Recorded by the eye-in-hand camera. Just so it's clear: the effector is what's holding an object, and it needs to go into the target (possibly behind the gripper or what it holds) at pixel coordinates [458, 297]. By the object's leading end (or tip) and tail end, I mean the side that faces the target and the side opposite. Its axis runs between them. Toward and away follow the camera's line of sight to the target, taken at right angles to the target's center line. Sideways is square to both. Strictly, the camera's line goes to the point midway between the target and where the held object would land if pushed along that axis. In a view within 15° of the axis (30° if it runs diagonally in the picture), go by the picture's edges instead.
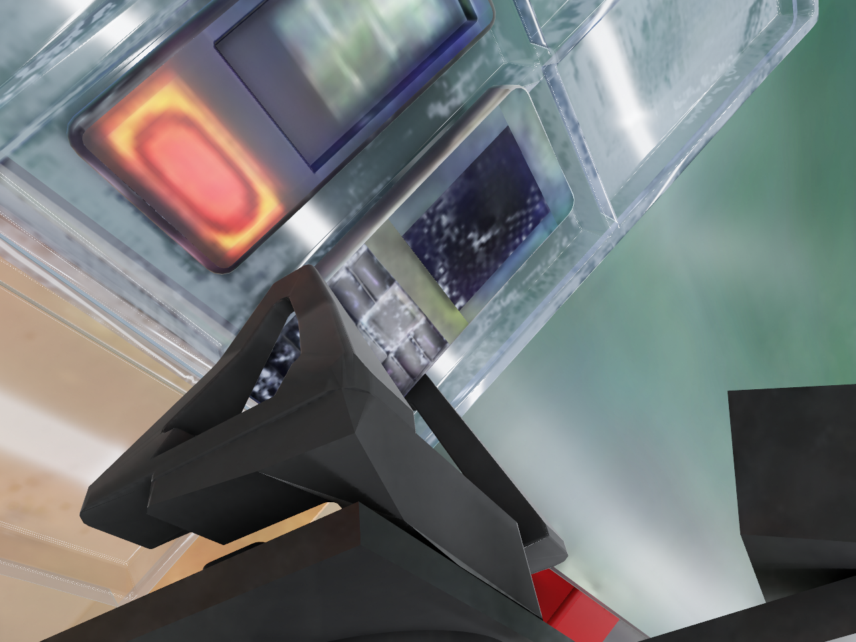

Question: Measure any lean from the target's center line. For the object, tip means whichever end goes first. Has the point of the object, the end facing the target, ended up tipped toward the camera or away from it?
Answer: Toward the camera

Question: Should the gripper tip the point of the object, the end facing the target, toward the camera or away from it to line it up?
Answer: Away from it

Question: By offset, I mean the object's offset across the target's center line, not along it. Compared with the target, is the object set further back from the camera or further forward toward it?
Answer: Further forward
